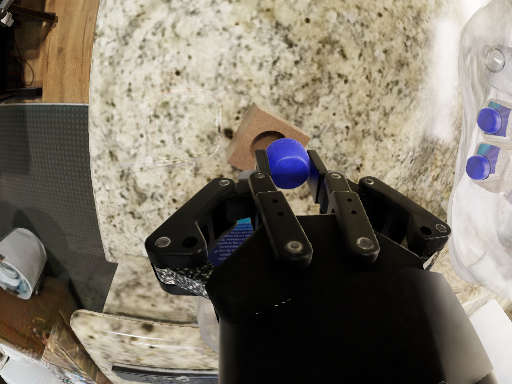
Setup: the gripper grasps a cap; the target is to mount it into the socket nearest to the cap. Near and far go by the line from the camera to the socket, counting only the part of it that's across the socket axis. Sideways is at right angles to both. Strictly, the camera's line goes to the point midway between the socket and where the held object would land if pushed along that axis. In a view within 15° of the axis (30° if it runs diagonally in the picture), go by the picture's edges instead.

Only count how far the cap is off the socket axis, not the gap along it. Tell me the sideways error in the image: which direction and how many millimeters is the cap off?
Right, 7 mm
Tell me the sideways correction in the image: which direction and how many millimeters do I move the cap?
Left, 7 mm
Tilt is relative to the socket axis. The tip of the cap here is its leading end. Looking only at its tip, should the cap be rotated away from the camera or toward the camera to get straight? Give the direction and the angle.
Away from the camera, 5°
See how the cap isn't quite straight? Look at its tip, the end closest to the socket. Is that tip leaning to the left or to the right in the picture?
Right
